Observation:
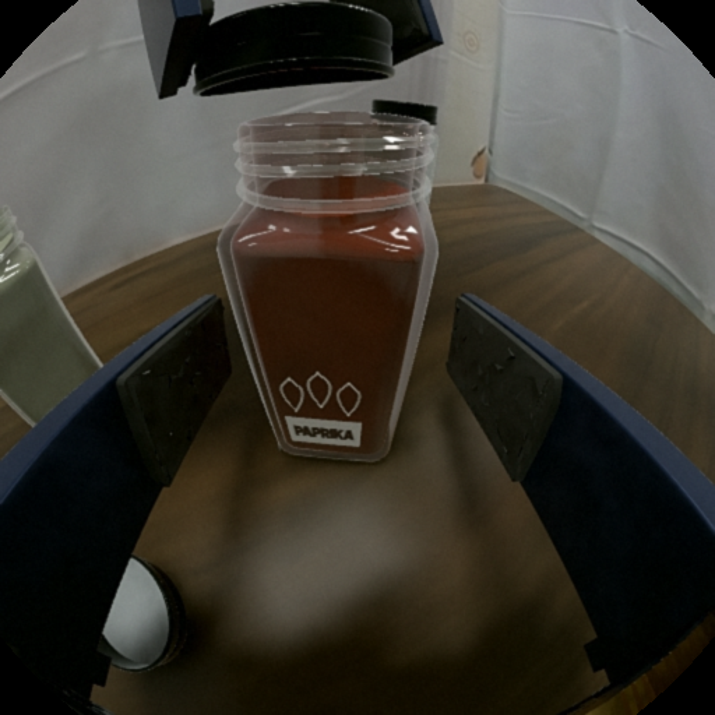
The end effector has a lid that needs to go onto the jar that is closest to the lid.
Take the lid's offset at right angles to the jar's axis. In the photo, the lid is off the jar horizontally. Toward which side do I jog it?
The right side
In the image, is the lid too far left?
Yes
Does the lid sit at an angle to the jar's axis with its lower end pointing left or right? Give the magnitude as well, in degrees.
2° right
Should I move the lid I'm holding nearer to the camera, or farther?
I should move it nearer.
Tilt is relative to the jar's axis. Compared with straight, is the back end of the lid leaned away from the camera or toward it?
Away from the camera
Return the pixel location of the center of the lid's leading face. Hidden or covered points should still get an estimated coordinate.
(293, 80)
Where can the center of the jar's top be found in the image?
(334, 115)
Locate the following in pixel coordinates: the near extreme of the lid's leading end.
(285, 69)
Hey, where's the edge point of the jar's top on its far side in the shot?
(329, 111)
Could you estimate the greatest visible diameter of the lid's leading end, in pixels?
202
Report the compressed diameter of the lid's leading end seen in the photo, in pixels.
20
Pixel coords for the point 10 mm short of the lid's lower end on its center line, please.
(291, 38)
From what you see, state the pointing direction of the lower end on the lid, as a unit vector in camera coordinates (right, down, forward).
[0.00, 0.69, 0.72]
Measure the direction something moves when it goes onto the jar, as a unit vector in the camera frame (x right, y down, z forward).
[-0.04, 0.67, 0.74]
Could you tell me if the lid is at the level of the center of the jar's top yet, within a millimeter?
No
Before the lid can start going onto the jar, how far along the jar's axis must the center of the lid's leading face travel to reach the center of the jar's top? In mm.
8.0 mm
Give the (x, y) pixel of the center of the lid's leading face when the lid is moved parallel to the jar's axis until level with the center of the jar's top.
(294, 114)
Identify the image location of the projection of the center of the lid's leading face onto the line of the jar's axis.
(335, 76)
